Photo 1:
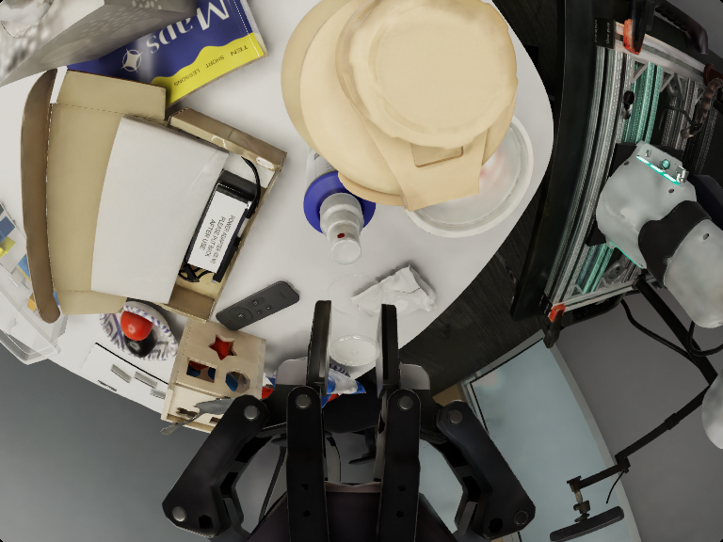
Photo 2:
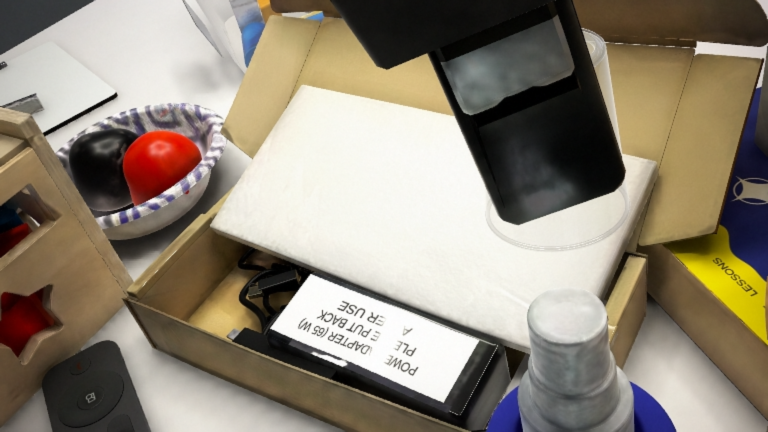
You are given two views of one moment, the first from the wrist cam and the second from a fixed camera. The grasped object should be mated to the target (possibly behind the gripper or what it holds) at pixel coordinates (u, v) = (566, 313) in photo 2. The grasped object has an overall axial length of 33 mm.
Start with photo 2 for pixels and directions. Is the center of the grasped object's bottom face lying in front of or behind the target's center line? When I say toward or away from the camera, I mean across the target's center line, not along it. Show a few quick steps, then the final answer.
Photo 2: leading end at (556, 208), target at (566, 313)
Photo 1: leading end at (355, 295), target at (346, 253)
Let g be the gap along the axis, d the offset away from photo 2's camera, and s the offset to the right in photo 2
s ≈ -0.1 mm
In photo 2 it looks 20.3 mm out along the axis: 0.66 g + 0.75 d = 20.3
In photo 1 it looks 1.6 mm across the axis (right is positive): -0.97 d + 0.24 s = 1.6
Solving: g = 32.7 mm, d = -1.7 mm
=> In front
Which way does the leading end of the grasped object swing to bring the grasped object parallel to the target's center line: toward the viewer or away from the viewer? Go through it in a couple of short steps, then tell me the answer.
If it were straight, the grasped object would be seen about 49° from end-on
It's seen about 55° from end-on
Its rear end leans 55 - 49 = 6° away from the viewer, so its leading end points toward the viewer
=> Away
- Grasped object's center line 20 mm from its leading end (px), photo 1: (354, 328)
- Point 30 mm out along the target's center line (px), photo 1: (351, 291)
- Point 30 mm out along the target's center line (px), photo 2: (557, 214)
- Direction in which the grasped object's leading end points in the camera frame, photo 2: [0.20, 0.81, 0.55]
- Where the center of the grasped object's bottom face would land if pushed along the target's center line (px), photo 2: (566, 319)
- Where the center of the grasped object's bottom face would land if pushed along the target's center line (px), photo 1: (349, 253)
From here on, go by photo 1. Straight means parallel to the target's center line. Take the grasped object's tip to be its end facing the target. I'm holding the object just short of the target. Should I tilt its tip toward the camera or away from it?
Toward the camera.
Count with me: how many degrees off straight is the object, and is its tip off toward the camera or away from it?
2 degrees, away from the camera.
